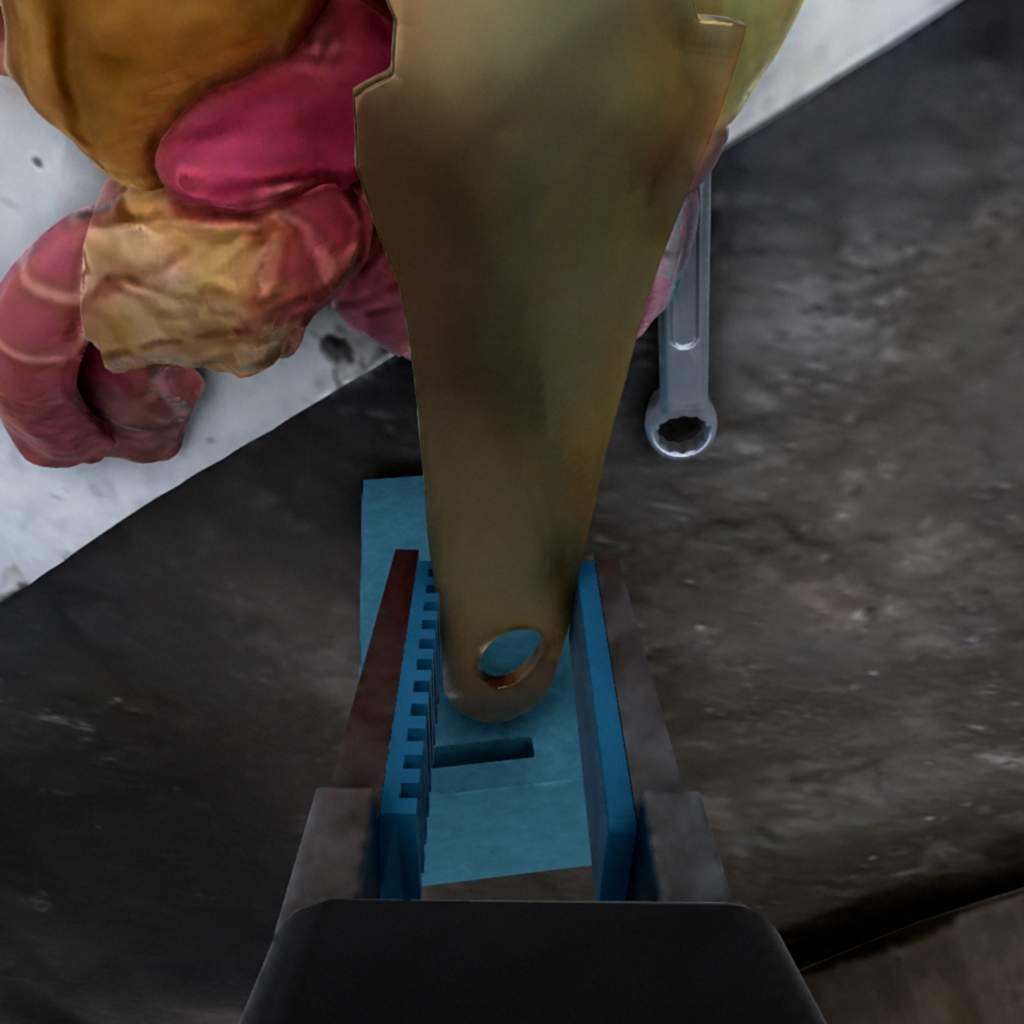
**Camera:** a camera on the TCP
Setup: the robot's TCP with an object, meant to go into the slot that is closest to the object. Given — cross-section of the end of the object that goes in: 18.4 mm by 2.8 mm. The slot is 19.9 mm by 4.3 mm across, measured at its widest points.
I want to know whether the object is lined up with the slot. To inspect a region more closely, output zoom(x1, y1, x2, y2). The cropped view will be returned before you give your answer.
zoom(220, 410, 640, 830)
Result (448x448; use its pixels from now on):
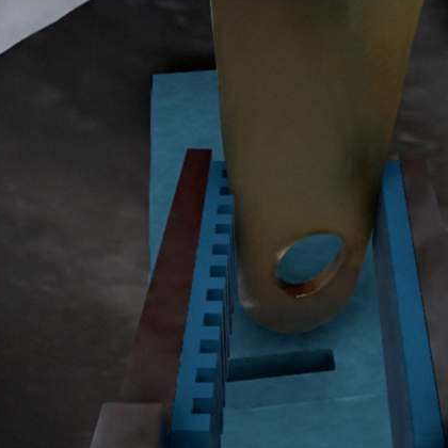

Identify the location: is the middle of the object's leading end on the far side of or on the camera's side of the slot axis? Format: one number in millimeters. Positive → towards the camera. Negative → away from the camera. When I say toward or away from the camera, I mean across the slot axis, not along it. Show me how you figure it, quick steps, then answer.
Leading end at (295, 327), slot at (275, 365)
Gap along the axis ≈ 7.7 mm
Pushed straight in, it lands at (295, 353)
Its miss has a component of 10.8 px away from the camera
Scale that way ≈ 5.19 px/mm
Offset = 10.8 / 5.19 = 2.1 mm
So: -2.1

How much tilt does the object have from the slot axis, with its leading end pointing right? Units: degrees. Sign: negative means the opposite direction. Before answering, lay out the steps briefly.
Leading end at (295, 327)
50 mm back along its center line: (305, 97)
If it were straight, that would be at (291, 96)
The difference has a component of 13.2 px right
At about 7.92 px/mm, that's 13.2 / 7.92 = 1.7 mm
Its rear end leans asin(1.7 / 50) = 2° that way, so its leading end points left
So: -2
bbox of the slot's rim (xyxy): [215, 347, 335, 383]
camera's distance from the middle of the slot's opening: 15.5 cm
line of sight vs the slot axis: 32°
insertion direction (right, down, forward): [0.00, 0.75, 0.66]
